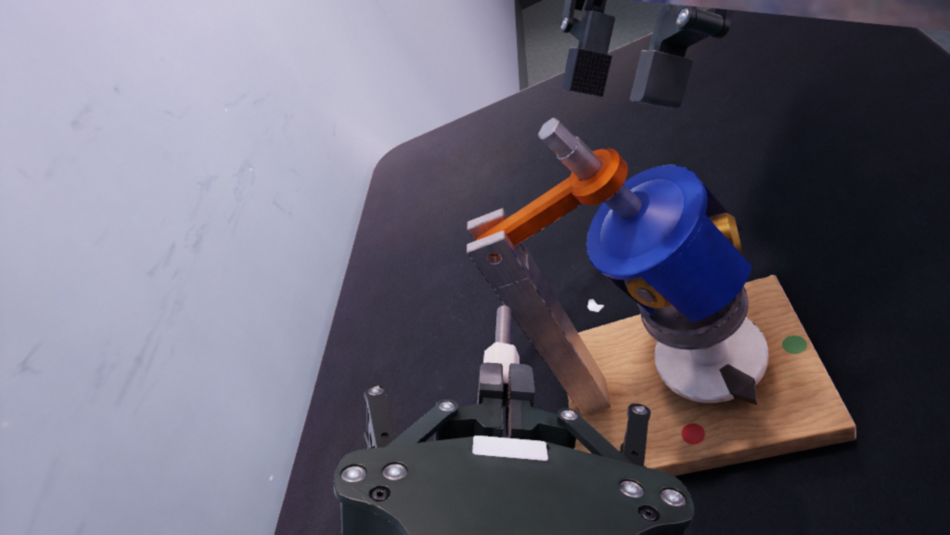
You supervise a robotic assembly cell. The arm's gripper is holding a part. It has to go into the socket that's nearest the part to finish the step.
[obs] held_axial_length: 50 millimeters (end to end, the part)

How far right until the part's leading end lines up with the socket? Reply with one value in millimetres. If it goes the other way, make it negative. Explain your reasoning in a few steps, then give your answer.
Leading end at (504,309), socket at (494,258)
Gap along the axis ≈ 30.4 mm
Pushed straight in, it lands at (502,261)
Its miss has a component of 7.8 px right
Scale that way ≈ 2.09 px/mm
Offset = 7.8 / 2.09 = 3.7 mm
Answer: -3.7
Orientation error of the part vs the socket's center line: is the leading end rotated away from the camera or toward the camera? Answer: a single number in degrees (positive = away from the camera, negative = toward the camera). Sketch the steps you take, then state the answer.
If it were straight, the part would be seen about 50° from end-on
It's seen about 39° from end-on
Its rear end leans 50 - 39 = 11° toward the camera, so its leading end points away from the camera
Answer: 11
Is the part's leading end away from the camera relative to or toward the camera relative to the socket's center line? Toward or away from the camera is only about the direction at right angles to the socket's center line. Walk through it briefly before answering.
Leading end at (504,309), socket at (494,258)
Gap along the axis ≈ 30.4 mm
Pushed straight in, it lands at (502,261)
Its miss has a component of 3.0 px away from the camera
Scale that way ≈ 1.49 px/mm
Offset = 3.0 / 1.49 = 2.0 mm
Answer: Away
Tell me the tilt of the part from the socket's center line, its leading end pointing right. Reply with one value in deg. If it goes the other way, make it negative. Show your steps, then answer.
Leading end at (504,309)
30 mm back along its center line: (501,357)
If it were straight, that would be at (506,366)
The difference has a component of 4.2 px left
At about 2.5 px/mm, that's 4.2 / 2.5 = 1.7 mm
Its rear end leans asin(1.7 / 30) = 3° that way, so its leading end points right
Answer: 3
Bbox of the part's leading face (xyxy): [497, 304, 510, 315]
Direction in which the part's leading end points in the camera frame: [0.07, -0.56, 0.82]
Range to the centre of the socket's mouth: 26.5 cm
